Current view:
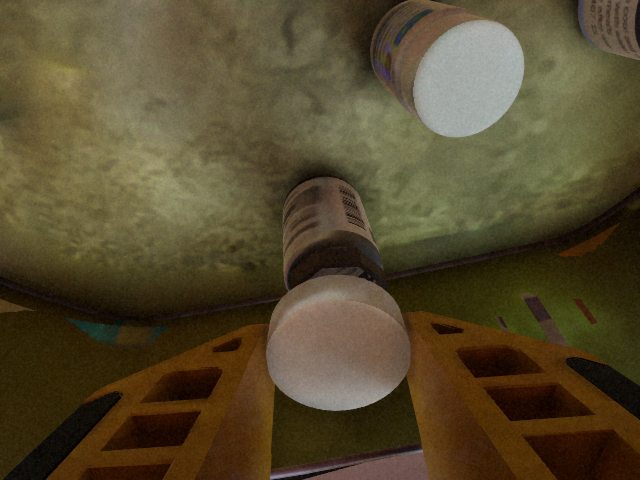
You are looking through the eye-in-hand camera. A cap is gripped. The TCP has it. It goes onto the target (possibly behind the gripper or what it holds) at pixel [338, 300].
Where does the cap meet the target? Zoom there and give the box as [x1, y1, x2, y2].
[260, 210, 450, 400]
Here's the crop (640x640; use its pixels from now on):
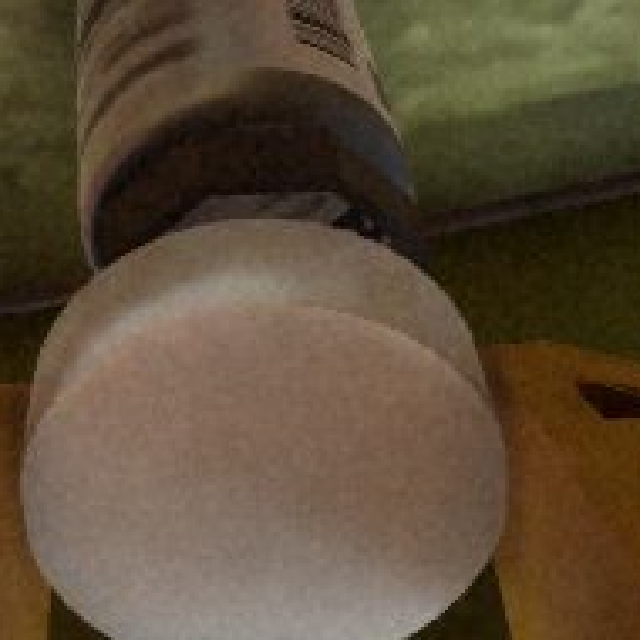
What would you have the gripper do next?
Swing the cap's tail end 3.0° right and 7.8° away from the camera, pivoting on its leading end. Move the cap 1.9 mm right and 1.0 mm away from the camera. Then slide it straight on.
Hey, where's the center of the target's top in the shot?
(264, 305)
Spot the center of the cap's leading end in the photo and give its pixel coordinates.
(257, 405)
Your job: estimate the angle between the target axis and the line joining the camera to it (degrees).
43.7°
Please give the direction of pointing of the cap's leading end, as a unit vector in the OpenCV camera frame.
[-0.01, -0.46, 0.89]
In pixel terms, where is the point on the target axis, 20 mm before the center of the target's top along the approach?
(300, 504)
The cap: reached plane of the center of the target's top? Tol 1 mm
No
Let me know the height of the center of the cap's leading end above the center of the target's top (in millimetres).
11.4 mm
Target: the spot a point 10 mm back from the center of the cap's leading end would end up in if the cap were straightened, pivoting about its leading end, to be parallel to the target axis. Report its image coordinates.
(274, 515)
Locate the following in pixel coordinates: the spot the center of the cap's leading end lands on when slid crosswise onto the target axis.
(283, 410)
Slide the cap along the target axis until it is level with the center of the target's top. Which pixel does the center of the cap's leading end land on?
(240, 299)
